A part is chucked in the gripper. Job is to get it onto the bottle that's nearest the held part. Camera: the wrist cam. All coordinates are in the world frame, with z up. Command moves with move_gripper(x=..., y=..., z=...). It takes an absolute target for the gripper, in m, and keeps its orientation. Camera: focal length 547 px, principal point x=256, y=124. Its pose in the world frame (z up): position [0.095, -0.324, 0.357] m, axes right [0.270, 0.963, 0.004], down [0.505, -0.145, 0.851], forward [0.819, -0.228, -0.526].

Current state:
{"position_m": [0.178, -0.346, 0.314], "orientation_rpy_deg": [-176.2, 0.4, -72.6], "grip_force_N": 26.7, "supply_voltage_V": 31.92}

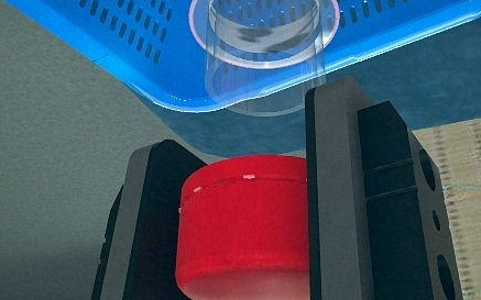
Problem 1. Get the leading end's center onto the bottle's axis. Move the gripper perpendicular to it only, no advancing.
move_gripper(x=0.181, y=-0.347, z=0.314)
